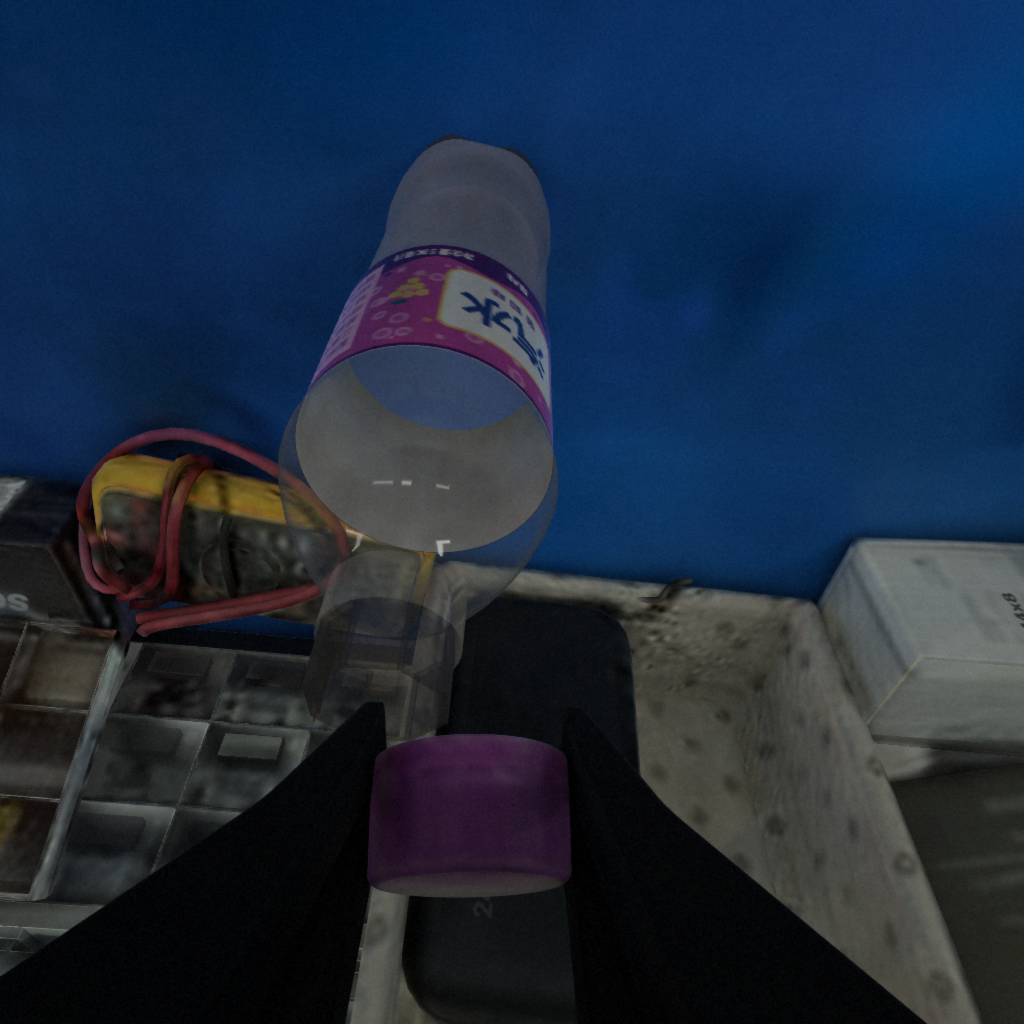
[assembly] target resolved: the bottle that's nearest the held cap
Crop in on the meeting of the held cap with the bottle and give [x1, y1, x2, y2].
[170, 434, 760, 1024]
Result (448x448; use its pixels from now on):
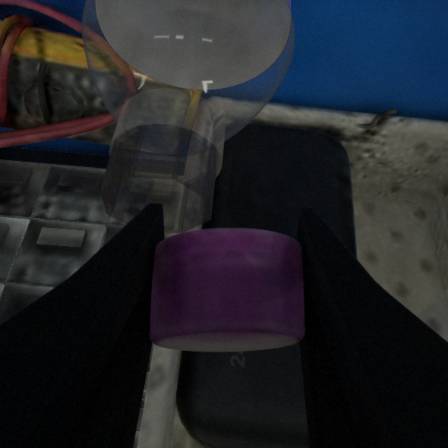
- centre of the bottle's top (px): (157, 205)
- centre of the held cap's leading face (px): (228, 250)
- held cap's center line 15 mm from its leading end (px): (227, 331)
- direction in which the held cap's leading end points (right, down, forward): [-0.02, -0.81, 0.58]
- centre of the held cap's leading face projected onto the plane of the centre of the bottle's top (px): (231, 213)
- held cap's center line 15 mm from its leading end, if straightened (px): (222, 327)
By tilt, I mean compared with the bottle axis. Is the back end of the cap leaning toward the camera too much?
No
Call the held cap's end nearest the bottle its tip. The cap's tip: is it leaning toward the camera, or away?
toward
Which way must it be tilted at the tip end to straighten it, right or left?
right
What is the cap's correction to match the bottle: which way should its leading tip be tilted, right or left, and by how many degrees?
Right, 5 degrees
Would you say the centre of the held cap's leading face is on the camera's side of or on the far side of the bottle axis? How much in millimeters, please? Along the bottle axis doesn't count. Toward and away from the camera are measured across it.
far side, 0.1 mm
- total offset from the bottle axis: 16.1 mm
